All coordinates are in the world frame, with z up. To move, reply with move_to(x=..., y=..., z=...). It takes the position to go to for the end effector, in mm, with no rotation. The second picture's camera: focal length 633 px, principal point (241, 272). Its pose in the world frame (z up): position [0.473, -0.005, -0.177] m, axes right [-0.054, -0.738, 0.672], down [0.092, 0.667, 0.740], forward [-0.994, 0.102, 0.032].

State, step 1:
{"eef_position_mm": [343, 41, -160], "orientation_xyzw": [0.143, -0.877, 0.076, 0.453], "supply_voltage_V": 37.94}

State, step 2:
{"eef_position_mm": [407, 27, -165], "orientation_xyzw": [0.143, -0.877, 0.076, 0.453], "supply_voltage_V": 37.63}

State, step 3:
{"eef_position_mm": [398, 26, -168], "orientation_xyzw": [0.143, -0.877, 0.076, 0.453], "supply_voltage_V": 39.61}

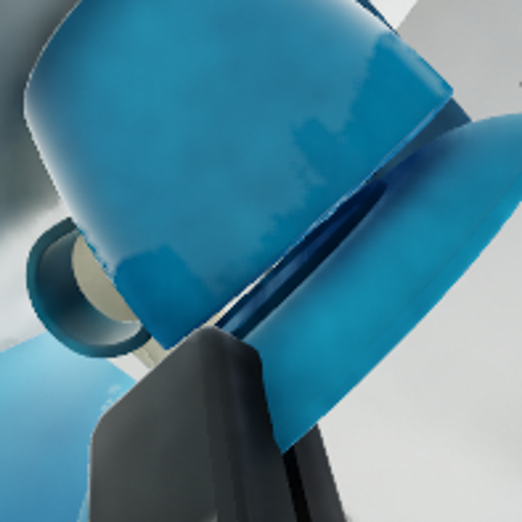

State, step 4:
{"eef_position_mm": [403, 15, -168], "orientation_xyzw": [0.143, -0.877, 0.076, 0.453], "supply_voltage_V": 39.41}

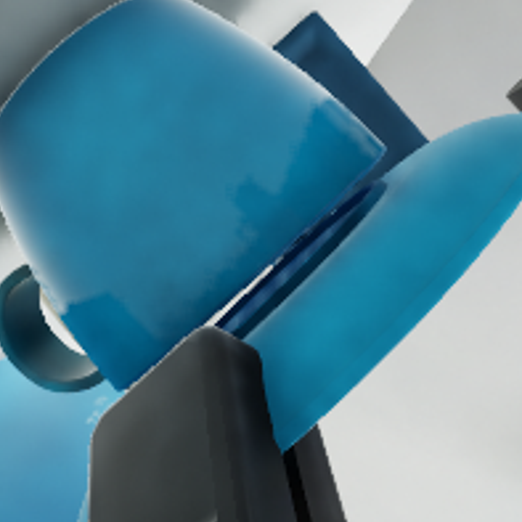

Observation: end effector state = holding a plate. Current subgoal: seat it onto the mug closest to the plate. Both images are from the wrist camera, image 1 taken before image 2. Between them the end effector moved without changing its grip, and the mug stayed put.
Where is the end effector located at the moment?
[403, 15, -168]
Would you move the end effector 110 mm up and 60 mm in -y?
move_to(x=403, y=-45, z=-58)
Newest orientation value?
[0.143, -0.877, 0.076, 0.453]
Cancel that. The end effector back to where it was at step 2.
move_to(x=407, y=27, z=-165)
